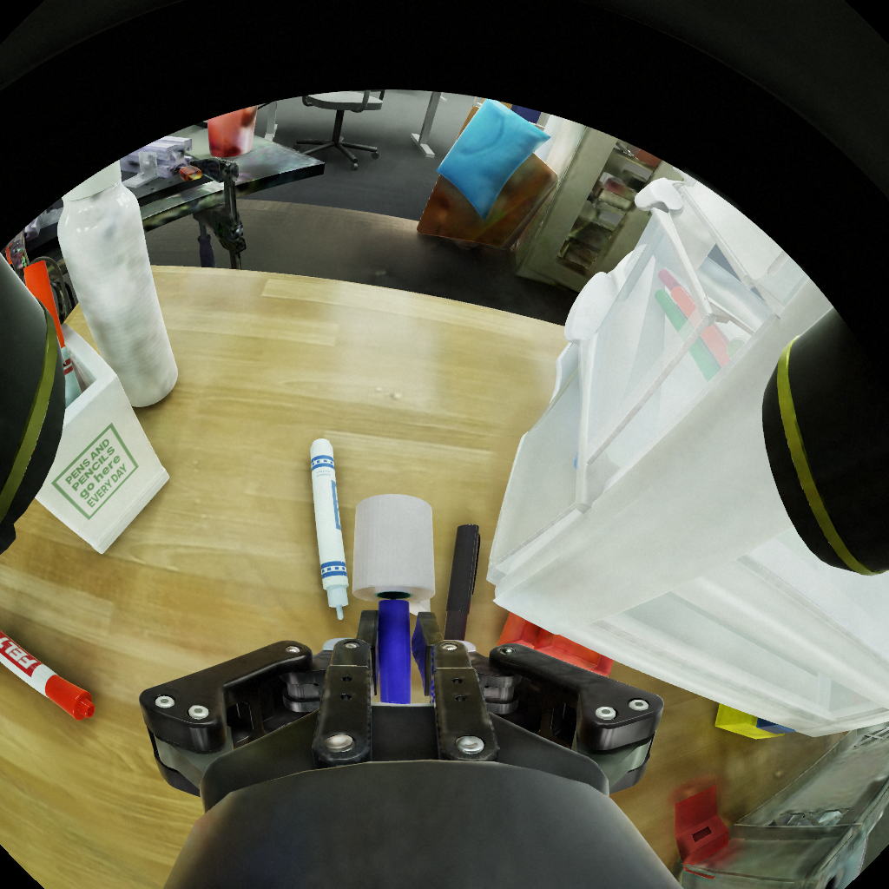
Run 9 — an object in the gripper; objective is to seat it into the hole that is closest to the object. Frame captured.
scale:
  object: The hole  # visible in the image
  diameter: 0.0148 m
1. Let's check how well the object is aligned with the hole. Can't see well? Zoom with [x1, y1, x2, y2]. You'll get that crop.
[310, 570, 460, 720]
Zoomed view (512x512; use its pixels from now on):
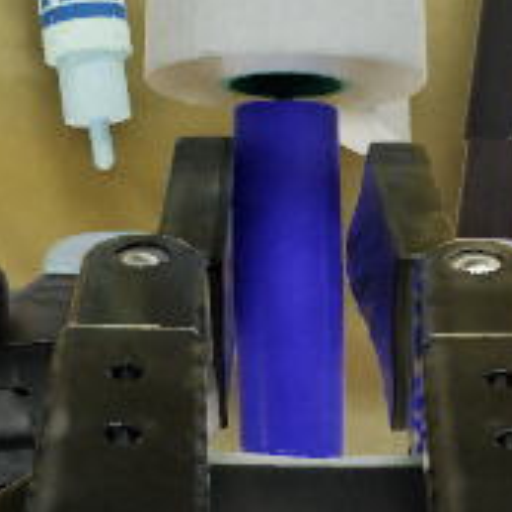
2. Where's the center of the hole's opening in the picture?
(285, 85)
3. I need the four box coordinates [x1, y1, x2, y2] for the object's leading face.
[232, 98, 338, 119]
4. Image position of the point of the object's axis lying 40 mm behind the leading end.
(291, 415)
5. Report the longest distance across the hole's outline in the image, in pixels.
115 px
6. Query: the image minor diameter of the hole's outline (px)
25 px
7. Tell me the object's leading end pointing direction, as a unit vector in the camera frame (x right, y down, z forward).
[-0.05, -0.83, 0.55]
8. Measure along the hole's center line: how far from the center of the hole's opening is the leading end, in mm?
2.4 mm
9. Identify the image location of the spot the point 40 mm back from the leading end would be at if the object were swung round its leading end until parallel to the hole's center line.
(290, 415)
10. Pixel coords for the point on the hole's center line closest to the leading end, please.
(285, 104)
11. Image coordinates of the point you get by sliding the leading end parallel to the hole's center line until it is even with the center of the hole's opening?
(285, 91)
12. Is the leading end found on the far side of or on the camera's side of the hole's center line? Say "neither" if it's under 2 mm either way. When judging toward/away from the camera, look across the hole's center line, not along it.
far side
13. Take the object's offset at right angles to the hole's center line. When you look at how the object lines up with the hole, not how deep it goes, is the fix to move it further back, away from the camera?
No
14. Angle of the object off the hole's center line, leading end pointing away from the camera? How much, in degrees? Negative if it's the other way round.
0
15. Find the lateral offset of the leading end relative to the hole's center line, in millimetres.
3.4 mm
